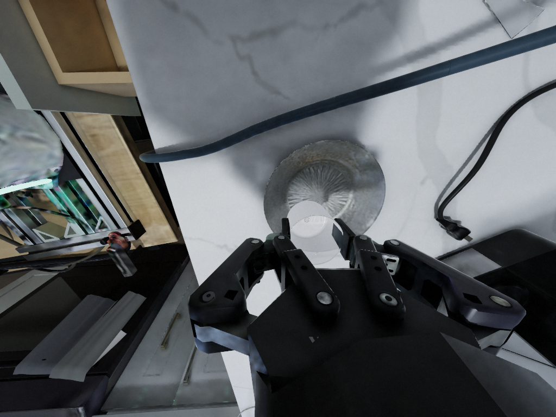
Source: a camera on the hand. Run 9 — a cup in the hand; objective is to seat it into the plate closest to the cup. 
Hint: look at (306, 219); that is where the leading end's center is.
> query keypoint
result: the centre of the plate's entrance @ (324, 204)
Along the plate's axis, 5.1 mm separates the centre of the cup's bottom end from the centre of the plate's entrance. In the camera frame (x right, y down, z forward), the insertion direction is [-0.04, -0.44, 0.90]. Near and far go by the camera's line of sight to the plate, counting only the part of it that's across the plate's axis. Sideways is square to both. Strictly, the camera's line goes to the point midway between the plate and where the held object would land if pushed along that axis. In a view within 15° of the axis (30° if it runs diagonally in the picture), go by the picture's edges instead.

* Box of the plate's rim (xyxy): [264, 141, 384, 251]
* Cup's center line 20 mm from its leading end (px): (309, 227)
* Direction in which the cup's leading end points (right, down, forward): [0.01, -0.31, 0.95]
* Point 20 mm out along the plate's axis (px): (329, 213)
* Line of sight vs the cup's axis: 24°
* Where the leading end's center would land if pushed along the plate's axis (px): (305, 217)
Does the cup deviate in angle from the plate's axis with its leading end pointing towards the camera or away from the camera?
Away
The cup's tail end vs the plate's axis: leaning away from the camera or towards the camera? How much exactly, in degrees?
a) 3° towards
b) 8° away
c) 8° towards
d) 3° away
c
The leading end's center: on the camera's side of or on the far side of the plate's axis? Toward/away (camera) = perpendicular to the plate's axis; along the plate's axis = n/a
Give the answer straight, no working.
Far side
